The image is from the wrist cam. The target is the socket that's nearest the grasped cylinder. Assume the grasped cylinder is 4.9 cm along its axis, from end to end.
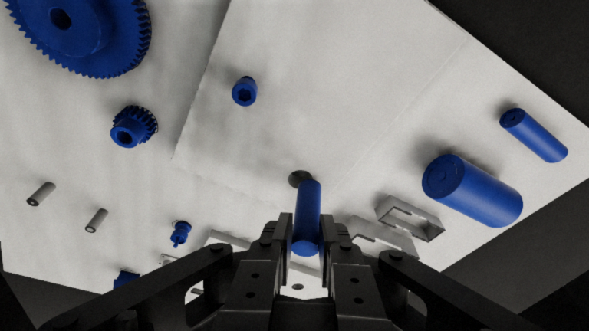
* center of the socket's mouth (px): (300, 179)
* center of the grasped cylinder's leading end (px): (309, 186)
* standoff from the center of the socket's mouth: 2.5 mm
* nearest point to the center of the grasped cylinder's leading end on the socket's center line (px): (300, 182)
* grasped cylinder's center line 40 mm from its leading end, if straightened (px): (312, 233)
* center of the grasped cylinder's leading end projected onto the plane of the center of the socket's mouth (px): (309, 184)
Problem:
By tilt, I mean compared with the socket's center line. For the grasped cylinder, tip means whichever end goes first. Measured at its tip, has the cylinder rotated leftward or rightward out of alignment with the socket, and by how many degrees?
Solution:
Rightward, 6°
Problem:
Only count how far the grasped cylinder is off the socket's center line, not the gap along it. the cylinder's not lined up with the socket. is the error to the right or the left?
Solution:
to the right
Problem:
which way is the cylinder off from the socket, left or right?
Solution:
right
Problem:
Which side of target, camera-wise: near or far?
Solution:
Far.
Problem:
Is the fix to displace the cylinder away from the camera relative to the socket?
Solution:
No
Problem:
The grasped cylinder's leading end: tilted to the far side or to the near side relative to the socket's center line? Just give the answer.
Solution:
near side
